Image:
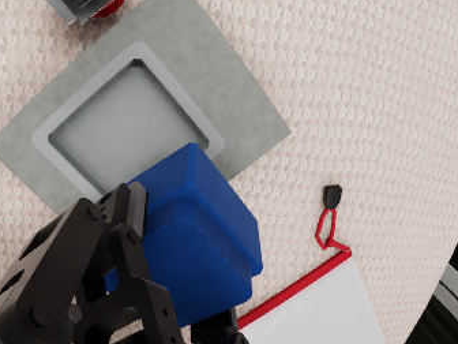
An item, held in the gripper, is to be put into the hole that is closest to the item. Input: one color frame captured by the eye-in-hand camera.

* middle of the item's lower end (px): (179, 211)
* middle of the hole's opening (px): (129, 140)
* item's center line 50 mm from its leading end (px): (171, 281)
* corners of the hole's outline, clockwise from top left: (44, 138), (138, 55), (212, 144), (123, 216)
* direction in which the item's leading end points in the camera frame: [0.08, -0.62, 0.78]
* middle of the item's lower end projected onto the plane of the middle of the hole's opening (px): (175, 197)
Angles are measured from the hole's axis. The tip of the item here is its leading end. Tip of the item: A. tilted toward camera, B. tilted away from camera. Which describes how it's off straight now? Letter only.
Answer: A
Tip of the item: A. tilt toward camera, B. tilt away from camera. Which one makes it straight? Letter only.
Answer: B
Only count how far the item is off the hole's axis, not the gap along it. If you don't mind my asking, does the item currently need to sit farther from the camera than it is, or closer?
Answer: closer
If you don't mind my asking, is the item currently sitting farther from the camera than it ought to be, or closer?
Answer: farther
